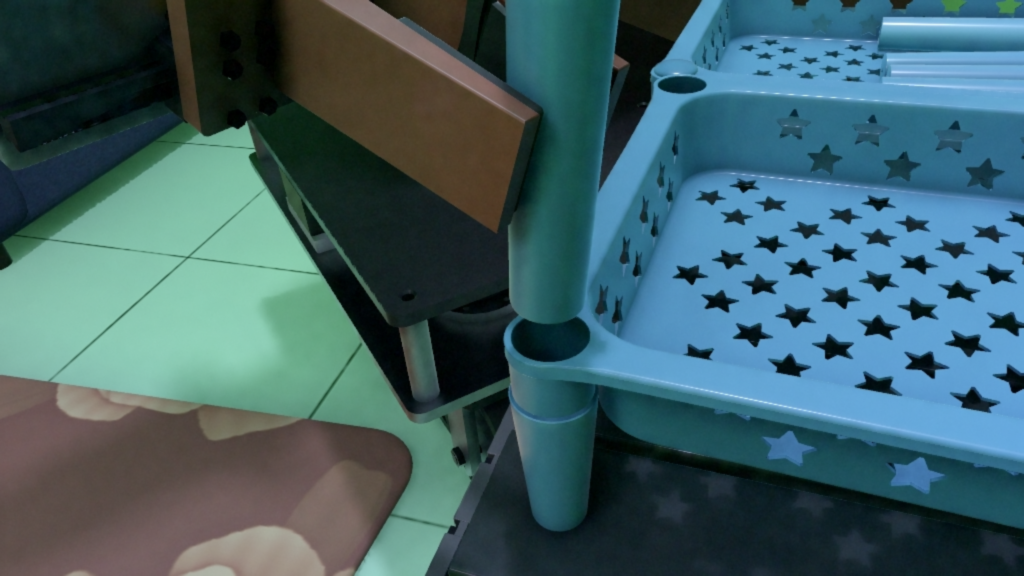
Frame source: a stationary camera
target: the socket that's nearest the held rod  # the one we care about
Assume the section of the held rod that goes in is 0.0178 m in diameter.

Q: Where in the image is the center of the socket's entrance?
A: (550, 334)
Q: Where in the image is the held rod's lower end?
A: (547, 301)
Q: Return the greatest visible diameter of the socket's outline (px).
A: 79
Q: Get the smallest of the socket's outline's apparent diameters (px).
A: 51
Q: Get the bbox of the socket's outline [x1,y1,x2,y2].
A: [510, 310, 589, 361]
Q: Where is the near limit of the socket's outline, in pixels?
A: (551, 361)
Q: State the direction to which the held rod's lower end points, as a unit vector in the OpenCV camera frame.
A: [-0.01, 0.77, 0.64]
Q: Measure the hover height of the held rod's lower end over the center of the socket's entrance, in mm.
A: 12.8
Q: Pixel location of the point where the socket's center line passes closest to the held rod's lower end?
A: (548, 293)
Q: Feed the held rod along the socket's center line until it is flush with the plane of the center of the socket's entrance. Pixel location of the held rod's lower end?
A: (549, 343)
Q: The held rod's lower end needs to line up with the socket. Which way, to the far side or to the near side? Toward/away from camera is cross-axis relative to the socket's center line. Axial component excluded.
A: Far side
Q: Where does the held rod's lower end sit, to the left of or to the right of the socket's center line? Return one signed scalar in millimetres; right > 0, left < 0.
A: -0.3
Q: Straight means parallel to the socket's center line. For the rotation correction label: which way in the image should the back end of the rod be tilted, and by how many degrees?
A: Left, 5°
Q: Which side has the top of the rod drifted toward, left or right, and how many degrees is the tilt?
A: Right, 5°
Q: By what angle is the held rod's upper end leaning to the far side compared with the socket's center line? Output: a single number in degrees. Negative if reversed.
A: -4
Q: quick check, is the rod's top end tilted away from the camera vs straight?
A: no
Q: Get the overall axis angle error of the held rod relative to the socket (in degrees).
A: 6
